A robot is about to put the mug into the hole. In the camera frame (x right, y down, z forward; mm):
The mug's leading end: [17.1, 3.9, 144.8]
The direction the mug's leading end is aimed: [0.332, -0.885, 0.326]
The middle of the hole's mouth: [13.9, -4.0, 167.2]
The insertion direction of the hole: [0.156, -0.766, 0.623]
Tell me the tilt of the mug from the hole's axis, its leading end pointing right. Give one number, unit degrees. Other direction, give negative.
+11
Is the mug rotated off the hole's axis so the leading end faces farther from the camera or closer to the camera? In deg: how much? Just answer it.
Closer, 18°
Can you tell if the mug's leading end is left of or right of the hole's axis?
Right
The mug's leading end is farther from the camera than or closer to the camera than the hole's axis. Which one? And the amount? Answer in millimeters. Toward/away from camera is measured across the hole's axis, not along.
Closer, 12.4 mm
